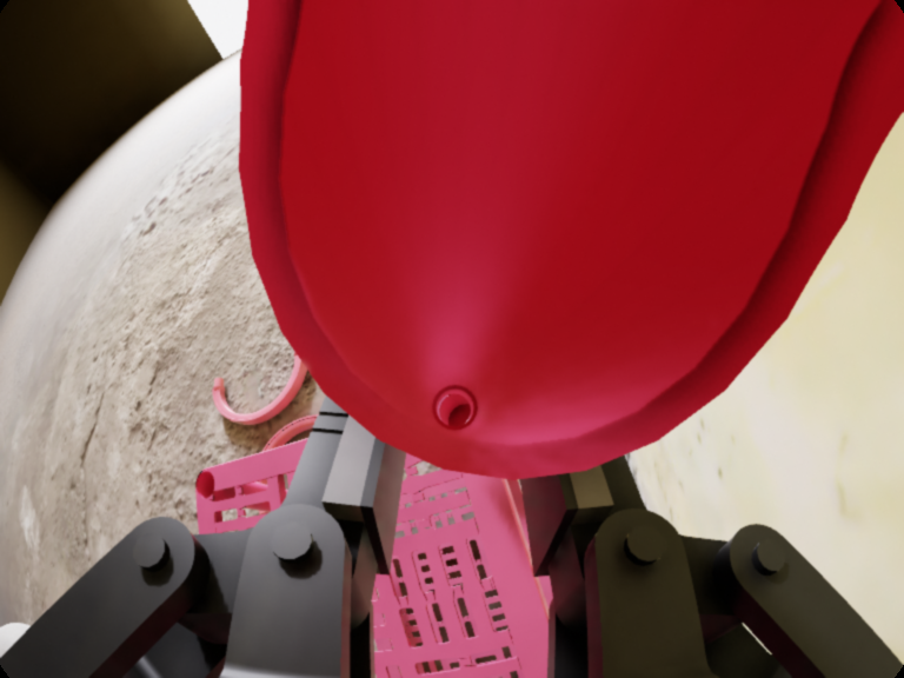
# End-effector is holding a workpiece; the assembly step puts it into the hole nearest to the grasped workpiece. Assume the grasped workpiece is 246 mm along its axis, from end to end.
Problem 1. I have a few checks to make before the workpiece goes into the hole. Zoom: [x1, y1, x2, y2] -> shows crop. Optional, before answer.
[380, 340, 520, 480]
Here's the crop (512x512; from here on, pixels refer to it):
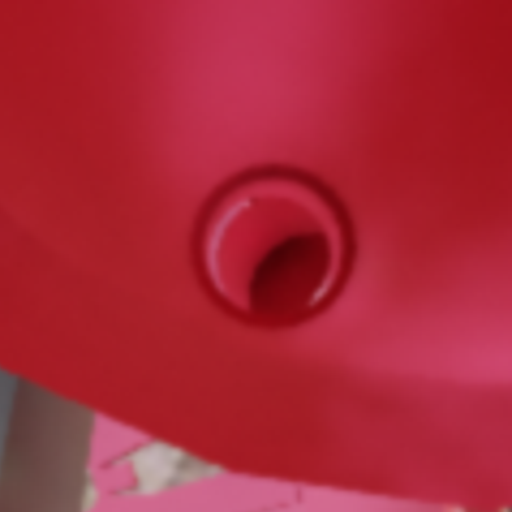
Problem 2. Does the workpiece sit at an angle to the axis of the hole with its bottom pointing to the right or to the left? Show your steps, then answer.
Bottom at (269, 255)
50 mm back along its center line: (277, 234)
If it were straight, that would be at (173, 132)
The difference has a component of 98.6 px to the right
At about 8.53 px/mm, that's 98.6 / 8.53 = 11.6 mm
Its top leans asin(11.6 / 50) = 13° that way, so its bottom points to the left
Answer: left
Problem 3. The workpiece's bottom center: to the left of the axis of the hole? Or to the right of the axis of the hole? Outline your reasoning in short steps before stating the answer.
Bottom at (269, 255), hole at (282, 256)
Gap along the axis ≈ 13.2 mm
Pushed straight in, it lands at (288, 279)
Its miss has a component of 6.6 px to the right
Scale that way ≈ 6.26 px/mm
Offset = 6.6 / 6.26 = 1.1 mm
Answer: right
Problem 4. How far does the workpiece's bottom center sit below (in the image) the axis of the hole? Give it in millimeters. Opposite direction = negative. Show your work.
Bottom at (269, 255), hole at (282, 256)
Gap along the axis ≈ 13.2 mm
Pushed straight in, it lands at (288, 279)
Its miss has a component of 24.1 px toward the bottom of the picture
Scale that way ≈ 6.09 px/mm
Offset = 24.1 / 6.09 = 4.0 mm
Answer: +4.0
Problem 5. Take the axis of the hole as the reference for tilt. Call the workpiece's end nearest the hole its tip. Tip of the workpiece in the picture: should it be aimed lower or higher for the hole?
lower
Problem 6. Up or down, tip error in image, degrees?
Up 14°
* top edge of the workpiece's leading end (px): (270, 195)
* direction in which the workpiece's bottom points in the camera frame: [-0.01, 0.23, 0.97]
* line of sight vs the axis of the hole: 21°
